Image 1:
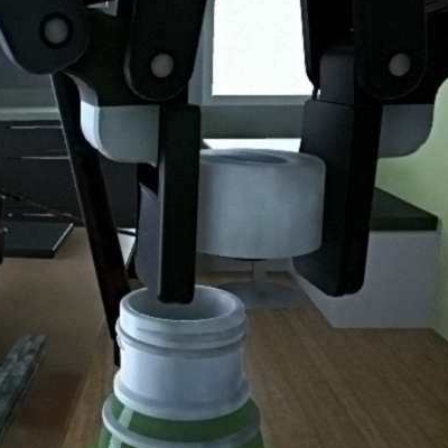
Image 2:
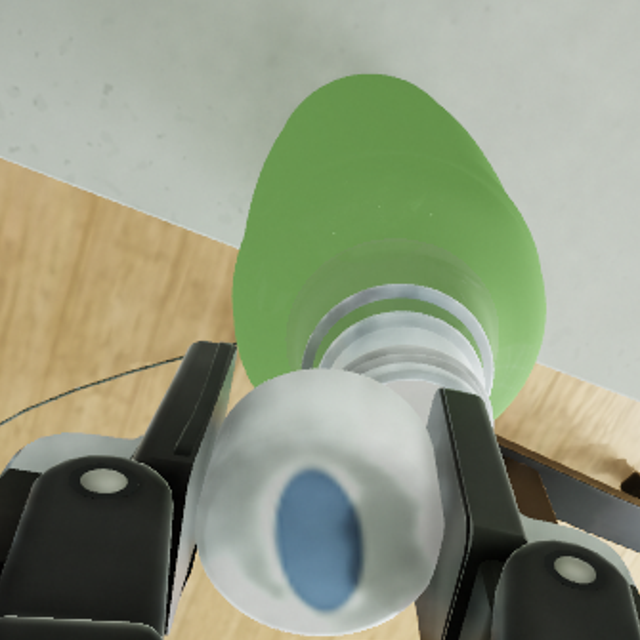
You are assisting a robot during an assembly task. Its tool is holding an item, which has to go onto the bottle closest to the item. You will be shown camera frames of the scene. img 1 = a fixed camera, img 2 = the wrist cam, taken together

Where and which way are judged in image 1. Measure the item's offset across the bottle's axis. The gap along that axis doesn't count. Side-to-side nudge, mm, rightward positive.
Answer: -12.6 mm

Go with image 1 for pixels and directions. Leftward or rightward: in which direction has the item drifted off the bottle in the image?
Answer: Rightward

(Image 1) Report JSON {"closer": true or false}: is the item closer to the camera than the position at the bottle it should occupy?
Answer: {"closer": false}

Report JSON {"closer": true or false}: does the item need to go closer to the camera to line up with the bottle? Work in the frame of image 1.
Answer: {"closer": true}
